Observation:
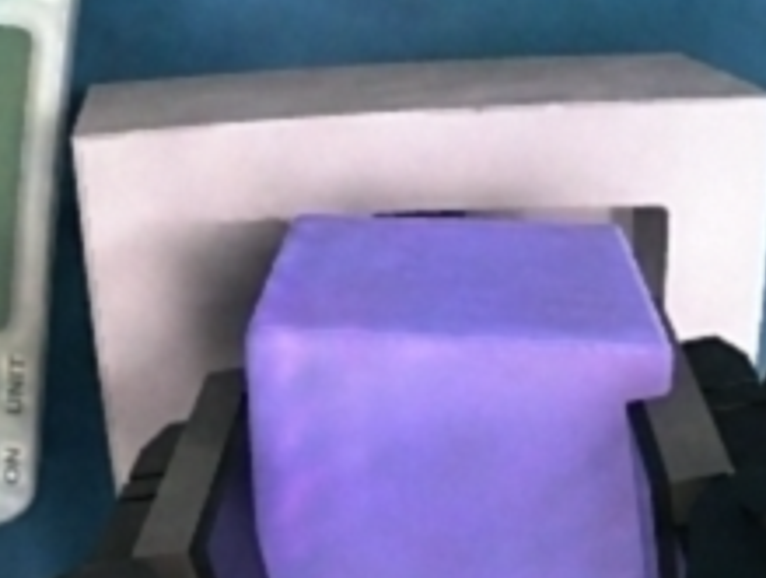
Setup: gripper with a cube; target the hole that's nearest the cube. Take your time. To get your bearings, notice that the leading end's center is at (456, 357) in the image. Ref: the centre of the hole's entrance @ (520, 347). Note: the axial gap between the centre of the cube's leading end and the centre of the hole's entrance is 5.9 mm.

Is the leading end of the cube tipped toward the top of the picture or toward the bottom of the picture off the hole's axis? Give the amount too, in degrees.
up, 0.8°
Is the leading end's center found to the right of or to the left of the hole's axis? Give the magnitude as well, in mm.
left, 9.6 mm
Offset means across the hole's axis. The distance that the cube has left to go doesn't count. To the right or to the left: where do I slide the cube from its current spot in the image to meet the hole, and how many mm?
To the right, 9.6 mm
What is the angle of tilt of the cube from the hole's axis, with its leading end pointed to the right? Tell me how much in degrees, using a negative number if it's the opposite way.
13.2
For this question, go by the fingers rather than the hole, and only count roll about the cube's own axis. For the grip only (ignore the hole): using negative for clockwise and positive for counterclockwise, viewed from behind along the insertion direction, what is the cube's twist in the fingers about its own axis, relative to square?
-10.3°
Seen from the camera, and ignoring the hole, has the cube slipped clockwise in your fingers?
Yes
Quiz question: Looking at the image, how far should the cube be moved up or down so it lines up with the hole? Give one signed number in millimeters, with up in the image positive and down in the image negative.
-1.9 mm
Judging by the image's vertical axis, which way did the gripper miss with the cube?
Up
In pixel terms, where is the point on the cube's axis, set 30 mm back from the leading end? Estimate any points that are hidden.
(458, 492)
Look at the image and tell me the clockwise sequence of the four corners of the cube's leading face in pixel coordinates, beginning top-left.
(287, 213), (625, 211), (607, 489), (304, 488)
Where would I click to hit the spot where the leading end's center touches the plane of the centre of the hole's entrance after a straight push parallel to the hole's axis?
(445, 338)
